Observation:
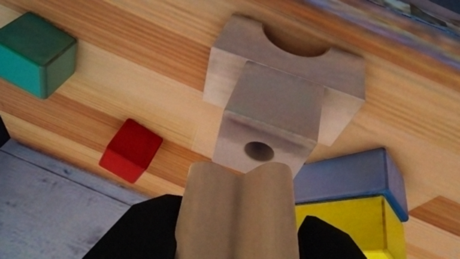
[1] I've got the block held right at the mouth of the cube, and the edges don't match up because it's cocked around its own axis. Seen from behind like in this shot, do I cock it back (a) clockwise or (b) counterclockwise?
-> a
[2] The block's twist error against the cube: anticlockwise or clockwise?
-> The twist error is anticlockwise.
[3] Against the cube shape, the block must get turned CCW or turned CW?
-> CW
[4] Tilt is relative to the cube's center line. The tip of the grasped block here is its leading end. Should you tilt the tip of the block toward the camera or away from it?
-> toward
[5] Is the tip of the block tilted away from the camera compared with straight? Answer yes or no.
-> yes
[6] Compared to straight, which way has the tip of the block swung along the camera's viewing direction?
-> Away from the camera
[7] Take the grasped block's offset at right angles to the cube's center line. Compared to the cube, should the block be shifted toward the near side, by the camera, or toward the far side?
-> Toward the far side, 13.9 mm.
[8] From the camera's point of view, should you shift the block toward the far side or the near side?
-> The far side
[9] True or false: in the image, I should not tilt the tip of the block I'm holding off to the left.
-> True
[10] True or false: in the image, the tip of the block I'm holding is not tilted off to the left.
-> False
